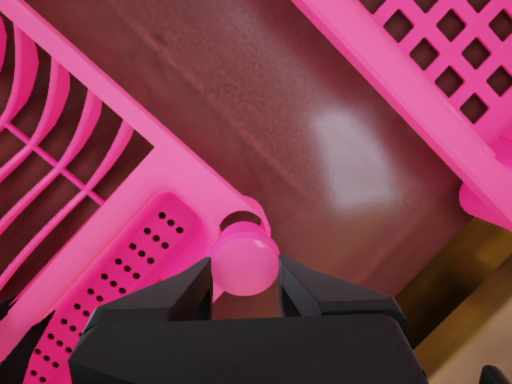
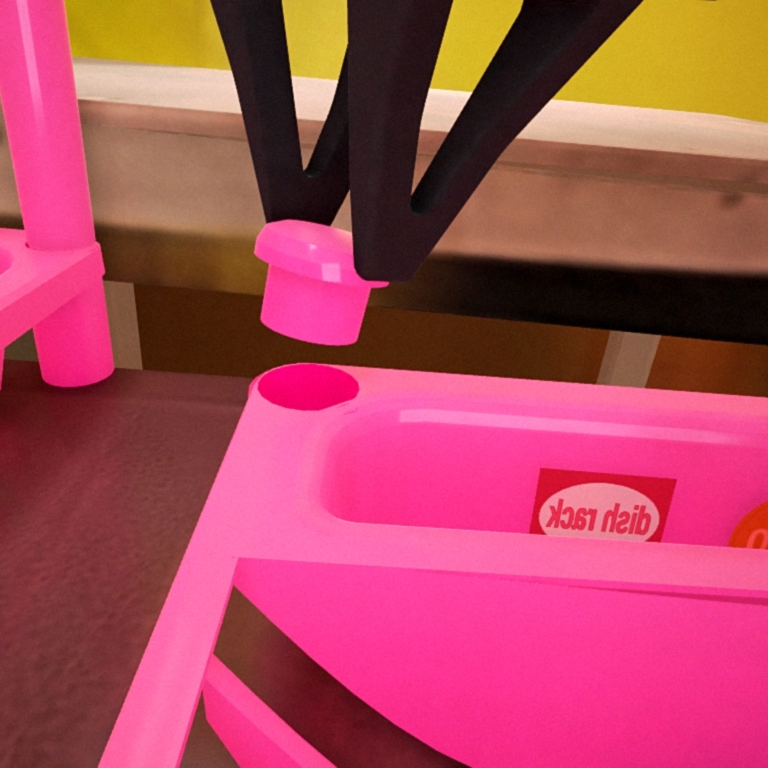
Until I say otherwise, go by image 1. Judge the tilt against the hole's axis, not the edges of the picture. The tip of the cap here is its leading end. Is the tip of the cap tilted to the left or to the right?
The tip is tilted to the right.
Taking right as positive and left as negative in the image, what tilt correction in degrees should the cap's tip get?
-2.0°
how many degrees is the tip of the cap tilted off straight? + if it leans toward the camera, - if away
+12.2°
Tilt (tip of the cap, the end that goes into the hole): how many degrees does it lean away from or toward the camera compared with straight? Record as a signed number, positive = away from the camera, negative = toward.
-12.2°
